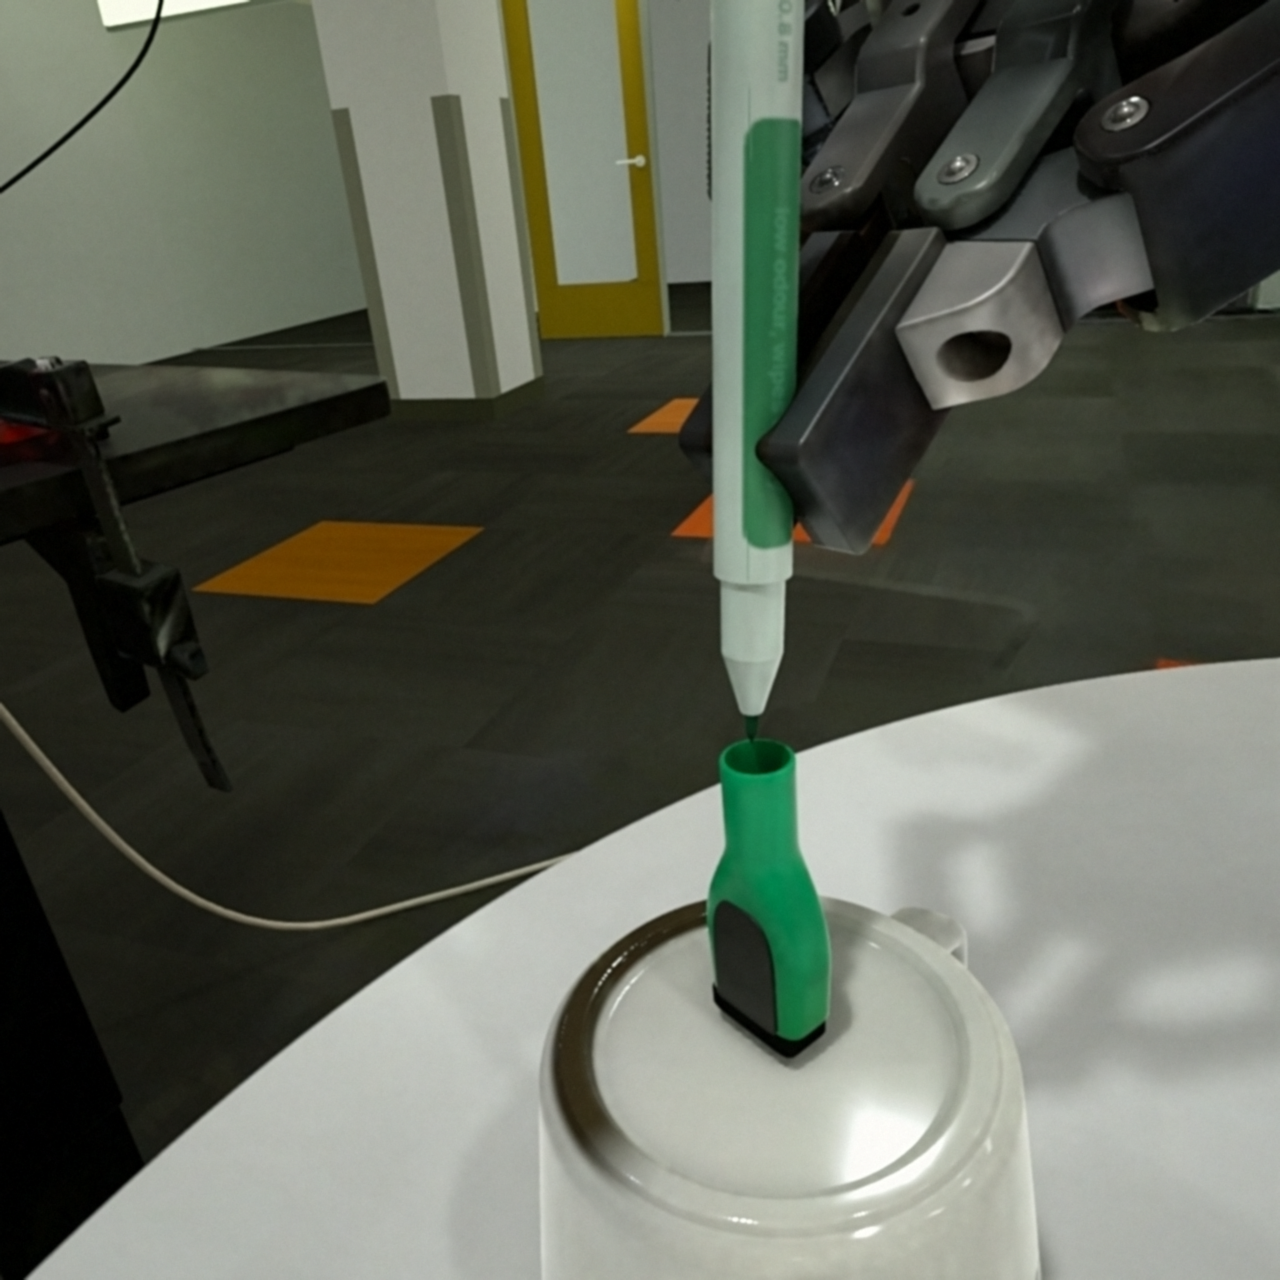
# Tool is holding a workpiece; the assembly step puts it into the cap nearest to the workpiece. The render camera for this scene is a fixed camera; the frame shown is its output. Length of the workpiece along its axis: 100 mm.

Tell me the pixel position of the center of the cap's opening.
[757, 757]

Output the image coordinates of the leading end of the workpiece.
[751, 743]

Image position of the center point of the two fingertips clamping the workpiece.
[768, 500]

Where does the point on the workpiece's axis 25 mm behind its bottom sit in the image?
[752, 573]

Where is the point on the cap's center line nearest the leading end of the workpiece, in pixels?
[756, 745]

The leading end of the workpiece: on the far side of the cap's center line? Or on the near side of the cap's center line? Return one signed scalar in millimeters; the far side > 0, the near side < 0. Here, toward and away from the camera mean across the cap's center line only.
1

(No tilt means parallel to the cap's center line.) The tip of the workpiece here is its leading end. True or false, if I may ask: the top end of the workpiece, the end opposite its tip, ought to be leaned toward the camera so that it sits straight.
True

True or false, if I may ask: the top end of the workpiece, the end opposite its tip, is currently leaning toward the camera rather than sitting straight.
False

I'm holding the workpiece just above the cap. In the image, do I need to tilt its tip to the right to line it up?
Yes
